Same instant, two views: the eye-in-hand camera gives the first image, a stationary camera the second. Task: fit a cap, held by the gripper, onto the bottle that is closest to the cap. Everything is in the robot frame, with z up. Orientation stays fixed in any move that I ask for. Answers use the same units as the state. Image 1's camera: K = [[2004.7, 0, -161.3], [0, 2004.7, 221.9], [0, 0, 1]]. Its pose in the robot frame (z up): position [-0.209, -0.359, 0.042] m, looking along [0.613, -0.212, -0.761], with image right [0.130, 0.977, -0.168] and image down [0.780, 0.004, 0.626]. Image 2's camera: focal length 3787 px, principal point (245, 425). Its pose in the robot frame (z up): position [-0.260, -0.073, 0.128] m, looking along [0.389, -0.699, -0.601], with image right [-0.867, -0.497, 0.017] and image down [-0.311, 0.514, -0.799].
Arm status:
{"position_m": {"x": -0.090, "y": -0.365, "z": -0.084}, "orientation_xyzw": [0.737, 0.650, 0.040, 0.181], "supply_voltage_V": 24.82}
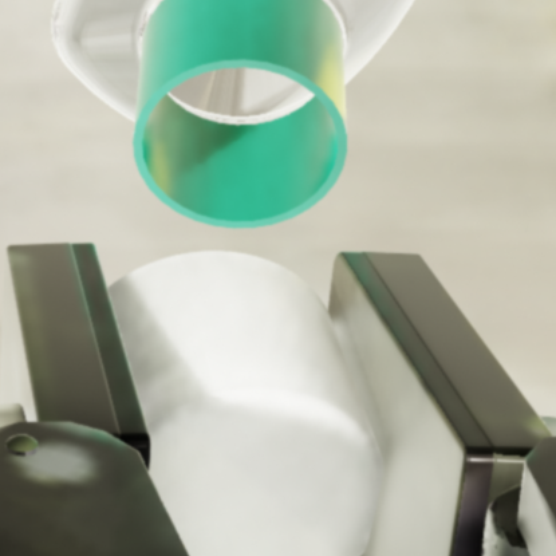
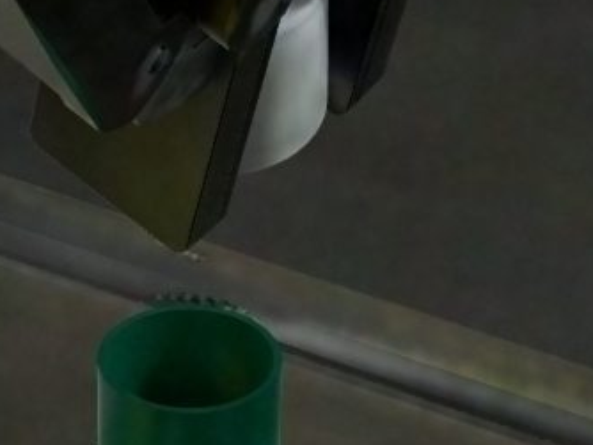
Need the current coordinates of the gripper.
{"x": -0.090, "y": -0.365, "z": -0.084}
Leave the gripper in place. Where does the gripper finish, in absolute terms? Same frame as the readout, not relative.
{"x": -0.090, "y": -0.365, "z": -0.084}
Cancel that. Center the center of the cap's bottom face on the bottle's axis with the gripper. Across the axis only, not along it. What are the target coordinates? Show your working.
Now at {"x": -0.090, "y": -0.365, "z": -0.084}
Move by {"x": 0.001, "y": 0.003, "z": 0.000}
x: -0.090 + 0.001 = -0.089
y: -0.365 + 0.003 = -0.362
z: -0.084 + 0.000 = -0.084
Final answer: {"x": -0.089, "y": -0.362, "z": -0.084}
